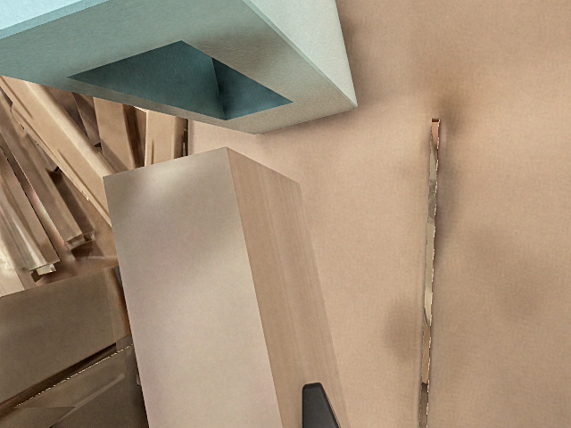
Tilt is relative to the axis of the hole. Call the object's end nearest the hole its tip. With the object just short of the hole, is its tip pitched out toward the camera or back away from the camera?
Back away from the camera
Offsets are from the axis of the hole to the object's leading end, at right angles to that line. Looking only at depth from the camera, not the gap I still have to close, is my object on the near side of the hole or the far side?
It's on the near side.
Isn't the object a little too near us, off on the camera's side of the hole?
Yes
